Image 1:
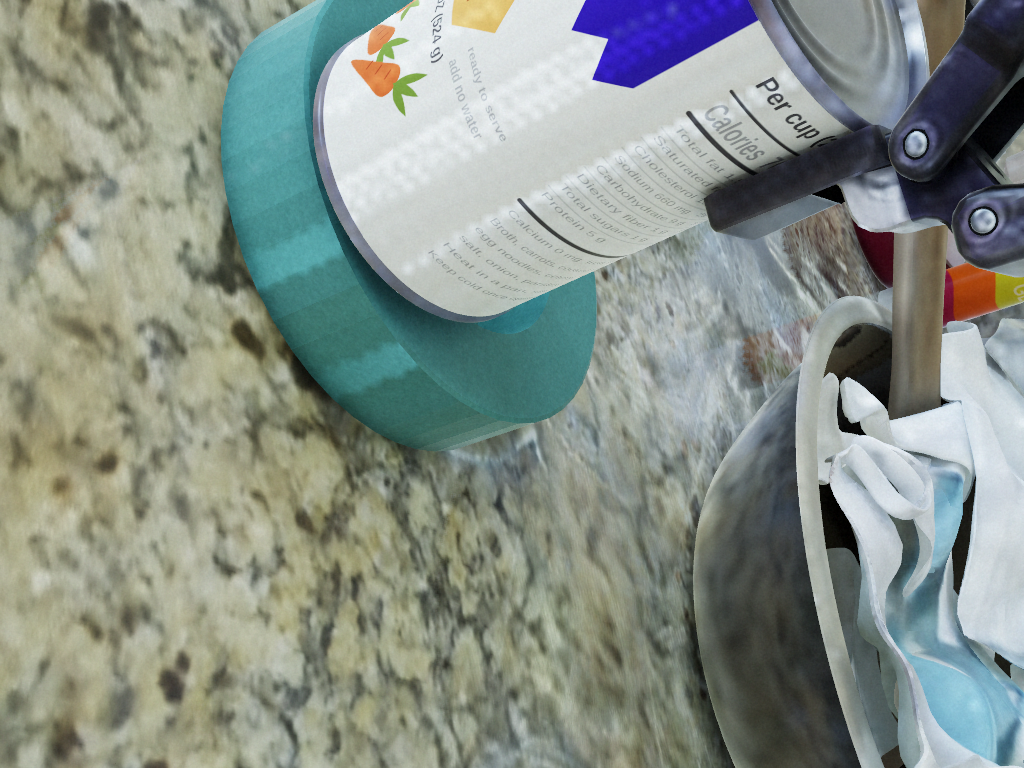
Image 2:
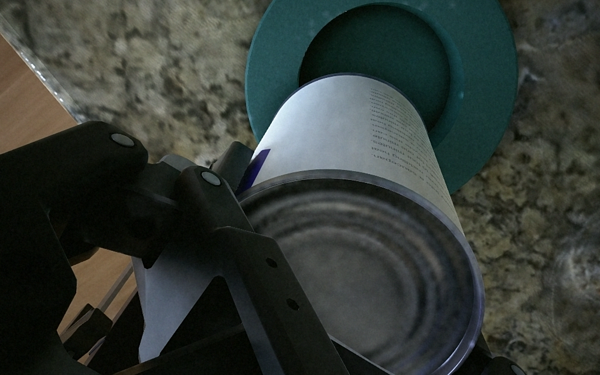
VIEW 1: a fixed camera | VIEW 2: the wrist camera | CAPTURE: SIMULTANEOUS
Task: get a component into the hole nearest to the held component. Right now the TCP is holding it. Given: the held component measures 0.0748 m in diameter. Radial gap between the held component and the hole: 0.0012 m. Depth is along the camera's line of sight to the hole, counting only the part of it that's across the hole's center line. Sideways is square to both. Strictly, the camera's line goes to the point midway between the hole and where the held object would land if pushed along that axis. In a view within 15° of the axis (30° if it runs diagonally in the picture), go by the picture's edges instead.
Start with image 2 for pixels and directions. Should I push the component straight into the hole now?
No. Swing the component's back end 5° to the right and 6° toward the top of the picture, pivoting on its leading end. Move the component 14.9 mm to the right and 27.5 mm toward the top of the picture. Then guide it straight in.
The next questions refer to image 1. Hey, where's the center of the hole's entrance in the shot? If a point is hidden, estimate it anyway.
(470, 196)
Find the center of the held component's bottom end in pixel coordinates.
(432, 177)
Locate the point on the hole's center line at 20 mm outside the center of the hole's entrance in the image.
(531, 168)
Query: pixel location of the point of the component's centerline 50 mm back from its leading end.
(588, 90)
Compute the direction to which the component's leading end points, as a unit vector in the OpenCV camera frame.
[-0.73, 0.29, 0.62]
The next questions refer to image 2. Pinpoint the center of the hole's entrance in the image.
(379, 91)
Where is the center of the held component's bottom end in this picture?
(346, 153)
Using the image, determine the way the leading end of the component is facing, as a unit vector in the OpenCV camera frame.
[0.12, -0.42, 0.90]
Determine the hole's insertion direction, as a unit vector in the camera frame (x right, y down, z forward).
[0.04, -0.32, 0.95]
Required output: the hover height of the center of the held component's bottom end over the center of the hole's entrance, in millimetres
9.8 mm
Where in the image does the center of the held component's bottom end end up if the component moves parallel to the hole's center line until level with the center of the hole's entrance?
(345, 148)
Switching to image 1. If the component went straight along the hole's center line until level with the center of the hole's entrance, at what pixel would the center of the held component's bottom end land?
(401, 191)
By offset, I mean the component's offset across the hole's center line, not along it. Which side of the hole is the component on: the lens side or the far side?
the lens side
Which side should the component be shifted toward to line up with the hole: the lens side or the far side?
the far side
